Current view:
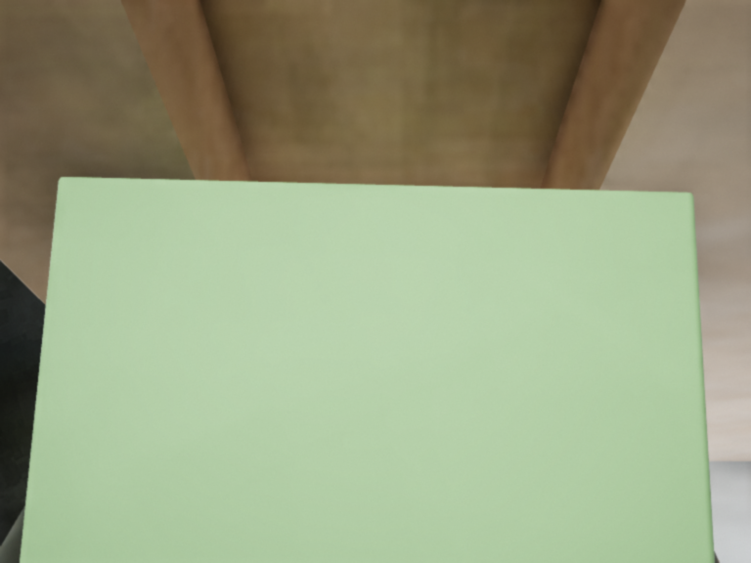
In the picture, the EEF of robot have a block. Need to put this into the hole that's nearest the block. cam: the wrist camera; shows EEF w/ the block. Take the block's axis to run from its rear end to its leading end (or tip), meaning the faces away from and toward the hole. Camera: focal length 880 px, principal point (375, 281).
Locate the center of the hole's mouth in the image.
(397, 230)
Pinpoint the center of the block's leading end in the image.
(370, 303)
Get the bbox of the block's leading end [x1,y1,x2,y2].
[56, 175, 696, 355]
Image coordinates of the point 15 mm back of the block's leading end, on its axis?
(366, 484)
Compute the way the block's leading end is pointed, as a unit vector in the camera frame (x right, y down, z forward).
[0.02, -0.98, 0.21]
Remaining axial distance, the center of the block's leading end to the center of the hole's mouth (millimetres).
8.0 mm
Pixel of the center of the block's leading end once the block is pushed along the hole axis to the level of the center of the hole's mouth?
(372, 218)
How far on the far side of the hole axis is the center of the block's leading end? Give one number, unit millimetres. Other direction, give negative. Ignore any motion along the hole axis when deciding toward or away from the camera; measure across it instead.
-2.4
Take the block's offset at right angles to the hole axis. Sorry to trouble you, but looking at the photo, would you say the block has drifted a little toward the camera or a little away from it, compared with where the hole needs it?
toward
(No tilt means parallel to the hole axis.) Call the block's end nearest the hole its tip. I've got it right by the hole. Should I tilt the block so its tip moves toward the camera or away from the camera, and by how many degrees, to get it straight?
Tip away from the camera, 10.4°
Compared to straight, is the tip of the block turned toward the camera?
Yes
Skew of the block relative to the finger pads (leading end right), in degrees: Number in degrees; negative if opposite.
0.0
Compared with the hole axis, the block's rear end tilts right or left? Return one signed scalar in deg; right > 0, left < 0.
-0.5
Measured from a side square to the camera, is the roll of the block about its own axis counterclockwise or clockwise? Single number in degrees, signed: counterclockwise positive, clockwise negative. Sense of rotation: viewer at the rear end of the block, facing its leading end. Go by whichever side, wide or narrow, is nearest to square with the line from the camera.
-0.3
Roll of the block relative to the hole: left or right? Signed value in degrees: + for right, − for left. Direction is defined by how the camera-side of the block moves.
1.9
